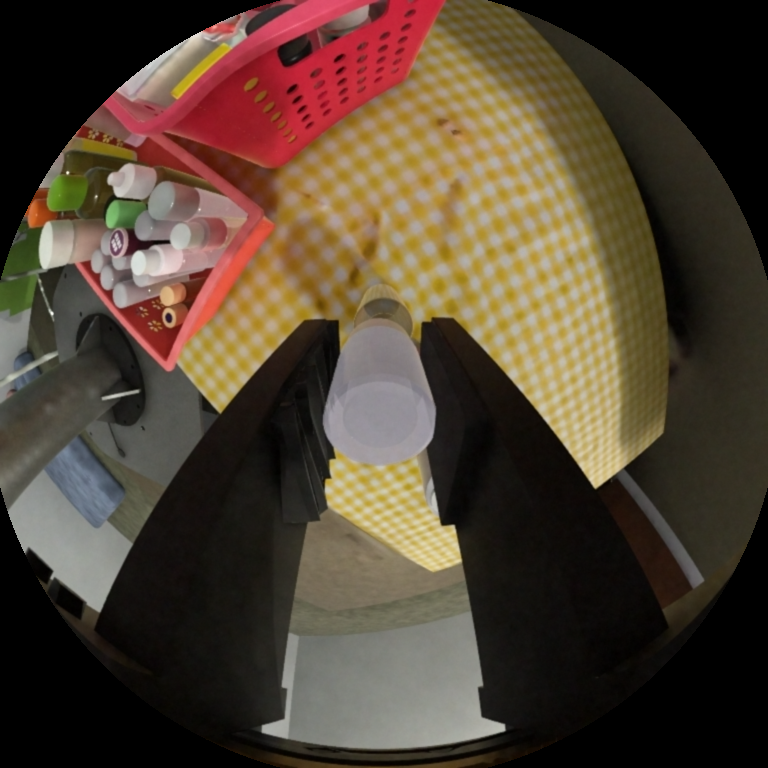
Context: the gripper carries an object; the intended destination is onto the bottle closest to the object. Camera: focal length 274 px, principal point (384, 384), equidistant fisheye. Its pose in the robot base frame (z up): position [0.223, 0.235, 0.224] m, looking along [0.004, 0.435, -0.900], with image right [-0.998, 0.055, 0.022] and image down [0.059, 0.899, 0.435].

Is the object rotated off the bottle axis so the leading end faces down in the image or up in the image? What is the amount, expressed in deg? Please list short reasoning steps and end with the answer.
Leading end at (378, 350)
30 mm back along its center line: (379, 392)
If it were straight, that would be at (379, 388)
The difference has a component of 4.4 px down in the image
At about 3.51 px/mm, that's 4.4 / 3.51 = 1.3 mm
Its tail end leans asin(1.3 / 30) = 2° that way, so its leading end points up in the image
So: Up, 2°
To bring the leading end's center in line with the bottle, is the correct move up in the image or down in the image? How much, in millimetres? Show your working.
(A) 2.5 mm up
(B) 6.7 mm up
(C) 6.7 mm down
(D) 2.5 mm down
Leading end at (378, 350), bottle at (383, 331)
Gap along the axis ≈ 34.3 mm
Pushed straight on, it lands at (378, 326)
Its miss has a component of 5.1 px up in the image
Scale that way ≈ 2.04 px/mm
Offset = 5.1 / 2.04 = 2.5 mm
So: D
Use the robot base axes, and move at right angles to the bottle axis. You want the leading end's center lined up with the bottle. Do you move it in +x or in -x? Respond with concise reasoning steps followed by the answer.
Move right ≈ 2.5 mm, along [-1.00, 0.06, 0.00]
Move down in the image ≈ 2.5 mm, along [0.06, 1.00, 0.00]
x: 2.5 × -1.0 + 2.5 × 0.06 = -2.4 mm
So: -x
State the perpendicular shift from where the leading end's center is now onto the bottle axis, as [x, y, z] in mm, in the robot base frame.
[-2.3, 2.6, 0.0]
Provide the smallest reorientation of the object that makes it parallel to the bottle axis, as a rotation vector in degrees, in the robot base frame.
[2, 0, 0]
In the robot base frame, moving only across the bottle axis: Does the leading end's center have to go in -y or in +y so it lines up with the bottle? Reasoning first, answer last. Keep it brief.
Move right ≈ 2.5 mm, along [-1.00, 0.06, 0.00]
Move down in the image ≈ 2.5 mm, along [0.06, 1.00, 0.00]
y: 2.5 × 0.06 + 2.5 × 1.0 = 2.6 mm
So: +y
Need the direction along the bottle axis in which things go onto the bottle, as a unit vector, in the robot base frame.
[0.00, 0.00, -1.00]
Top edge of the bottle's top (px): (383, 313)
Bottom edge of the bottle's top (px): (383, 349)
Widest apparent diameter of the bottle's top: 38 px
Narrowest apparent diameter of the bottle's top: 36 px
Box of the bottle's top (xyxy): [364, 313, 402, 349]
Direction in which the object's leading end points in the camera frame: [-0.02, -0.47, 0.88]
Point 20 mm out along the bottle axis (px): (384, 344)
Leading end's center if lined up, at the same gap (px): (385, 356)
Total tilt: 2°
